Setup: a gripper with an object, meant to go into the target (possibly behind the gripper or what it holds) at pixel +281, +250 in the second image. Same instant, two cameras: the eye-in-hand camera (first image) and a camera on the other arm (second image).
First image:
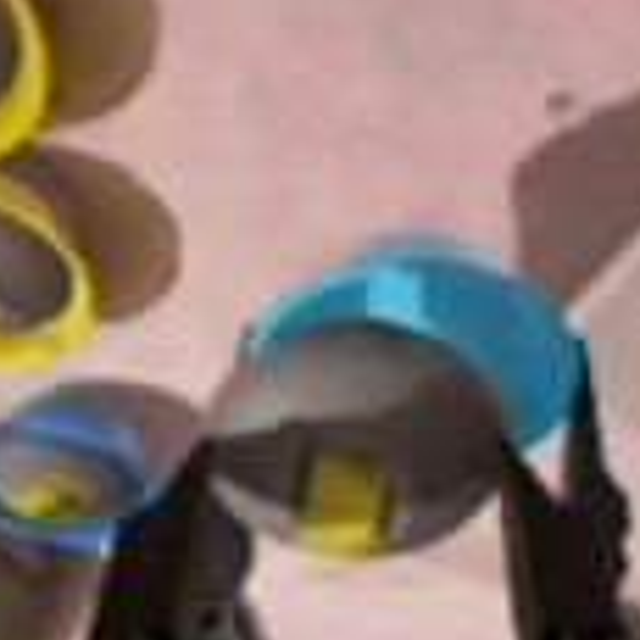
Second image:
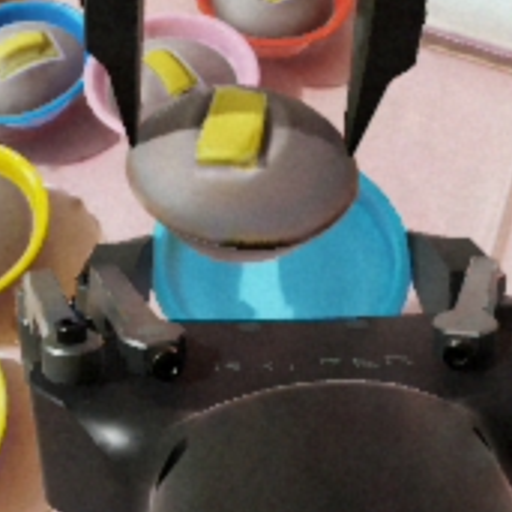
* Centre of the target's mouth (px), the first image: [413, 383]
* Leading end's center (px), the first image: [358, 392]
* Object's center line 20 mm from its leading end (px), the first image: [358, 456]
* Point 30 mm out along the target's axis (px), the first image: [409, 495]
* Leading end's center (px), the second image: [239, 210]
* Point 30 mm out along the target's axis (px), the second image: [286, 191]
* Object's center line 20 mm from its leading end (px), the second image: [244, 156]
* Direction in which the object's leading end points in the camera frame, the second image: [-0.09, 0.83, 0.55]
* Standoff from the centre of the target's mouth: 9.3 mm
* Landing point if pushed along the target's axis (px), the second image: [240, 228]
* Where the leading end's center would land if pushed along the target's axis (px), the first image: [360, 359]

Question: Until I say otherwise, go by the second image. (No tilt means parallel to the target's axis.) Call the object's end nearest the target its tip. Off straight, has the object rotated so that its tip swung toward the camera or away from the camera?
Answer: Toward the camera

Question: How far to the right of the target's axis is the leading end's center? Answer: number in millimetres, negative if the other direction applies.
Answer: -12.2

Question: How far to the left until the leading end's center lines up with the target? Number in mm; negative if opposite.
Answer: -12.2

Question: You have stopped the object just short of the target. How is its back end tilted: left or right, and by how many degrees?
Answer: Right, 3°

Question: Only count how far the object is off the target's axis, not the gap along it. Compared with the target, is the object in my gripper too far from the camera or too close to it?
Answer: It's too far from the camera.

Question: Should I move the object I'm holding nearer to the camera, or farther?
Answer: I should move it nearer.
